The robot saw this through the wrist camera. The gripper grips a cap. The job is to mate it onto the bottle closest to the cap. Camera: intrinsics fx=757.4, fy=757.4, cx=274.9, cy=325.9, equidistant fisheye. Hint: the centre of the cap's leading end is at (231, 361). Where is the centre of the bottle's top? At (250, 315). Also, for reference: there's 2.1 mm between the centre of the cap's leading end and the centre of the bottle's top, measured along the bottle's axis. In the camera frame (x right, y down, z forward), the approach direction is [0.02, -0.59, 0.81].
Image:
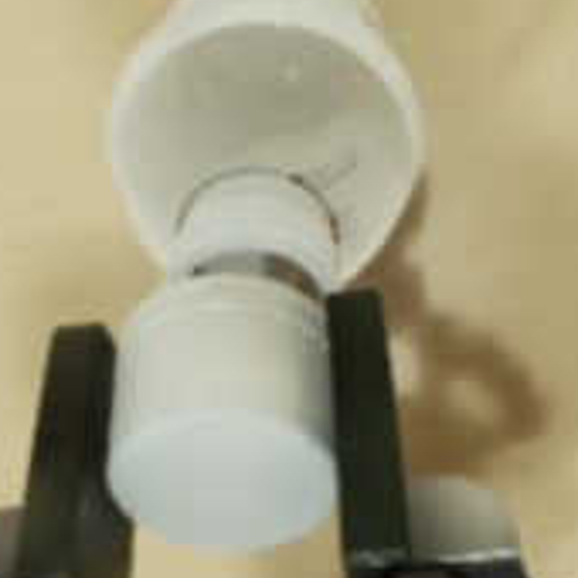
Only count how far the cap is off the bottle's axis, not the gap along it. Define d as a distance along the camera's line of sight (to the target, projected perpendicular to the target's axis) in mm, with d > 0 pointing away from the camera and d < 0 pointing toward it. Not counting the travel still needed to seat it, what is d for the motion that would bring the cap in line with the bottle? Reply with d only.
-6.8
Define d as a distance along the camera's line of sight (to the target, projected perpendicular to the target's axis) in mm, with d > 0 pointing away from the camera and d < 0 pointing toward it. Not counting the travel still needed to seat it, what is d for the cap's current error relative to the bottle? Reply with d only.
6.8
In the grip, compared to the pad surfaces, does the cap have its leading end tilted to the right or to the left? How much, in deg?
left, 0.1°
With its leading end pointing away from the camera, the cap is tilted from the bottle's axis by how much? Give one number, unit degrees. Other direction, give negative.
-5.8
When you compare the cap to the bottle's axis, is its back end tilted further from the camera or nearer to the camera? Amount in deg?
further, 5.8°
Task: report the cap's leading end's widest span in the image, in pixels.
227 px
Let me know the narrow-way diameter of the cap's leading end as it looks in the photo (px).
162 px
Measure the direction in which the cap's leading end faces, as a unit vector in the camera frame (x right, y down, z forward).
[0.01, -0.67, 0.74]
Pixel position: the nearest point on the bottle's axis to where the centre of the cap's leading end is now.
(249, 324)
